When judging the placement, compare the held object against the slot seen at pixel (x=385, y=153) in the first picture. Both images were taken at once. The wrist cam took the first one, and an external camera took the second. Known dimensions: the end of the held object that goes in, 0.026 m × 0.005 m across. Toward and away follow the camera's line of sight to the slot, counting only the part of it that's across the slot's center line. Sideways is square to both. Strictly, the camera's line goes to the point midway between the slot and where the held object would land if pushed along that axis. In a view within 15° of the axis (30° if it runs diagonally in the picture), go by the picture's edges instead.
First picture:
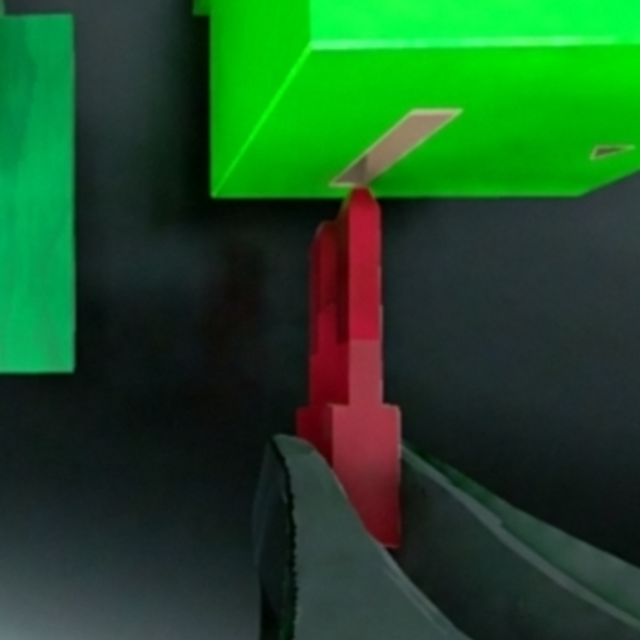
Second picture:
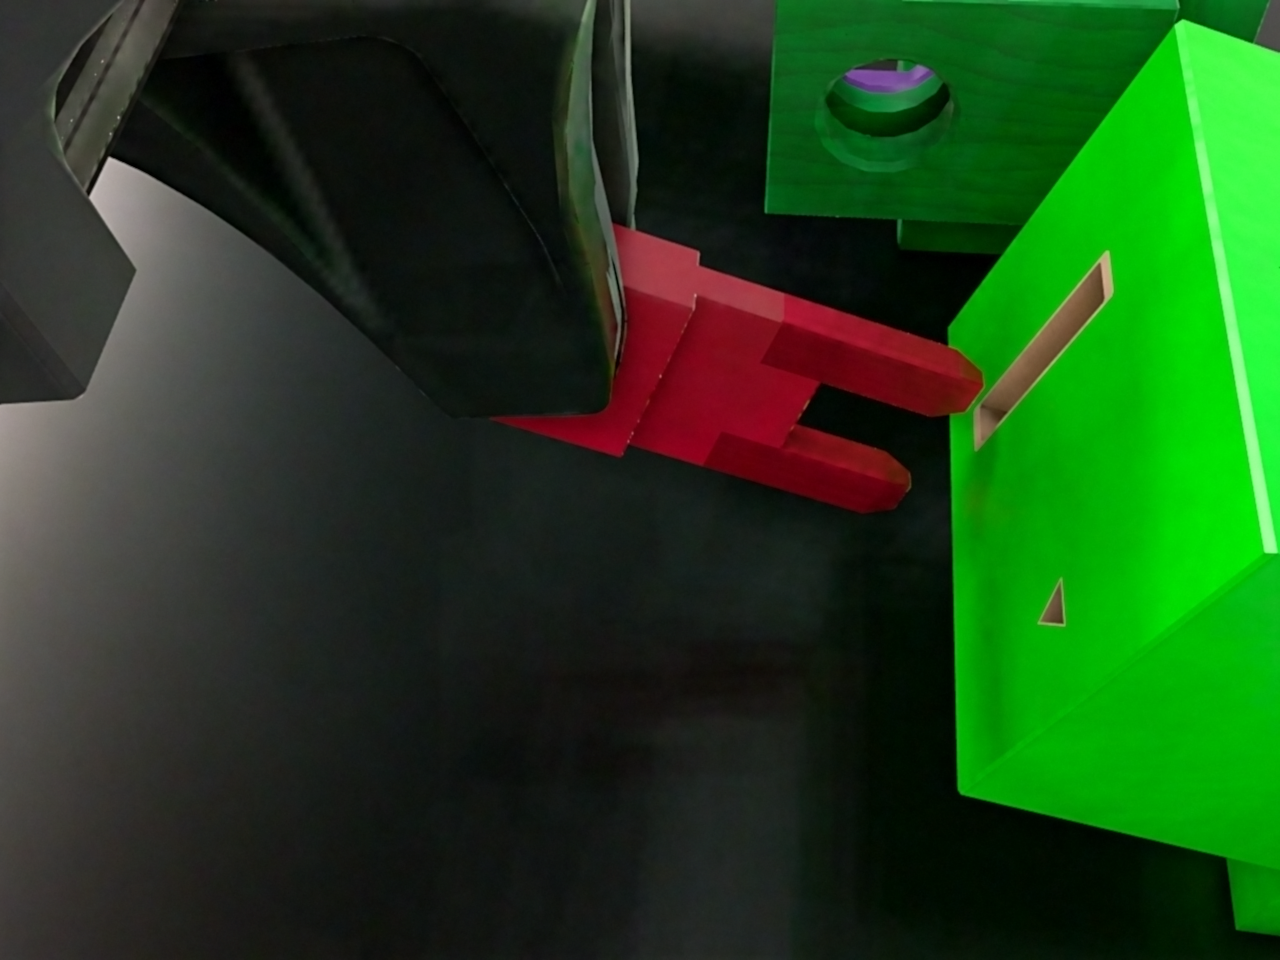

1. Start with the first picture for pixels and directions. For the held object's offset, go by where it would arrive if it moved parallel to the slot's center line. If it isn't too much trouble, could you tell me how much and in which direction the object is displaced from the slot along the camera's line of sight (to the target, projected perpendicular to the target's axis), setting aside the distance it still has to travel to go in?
17 mm away from the camera

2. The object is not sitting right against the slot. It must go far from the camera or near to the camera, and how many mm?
Near to the camera, by 17 mm.

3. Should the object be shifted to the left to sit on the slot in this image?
No
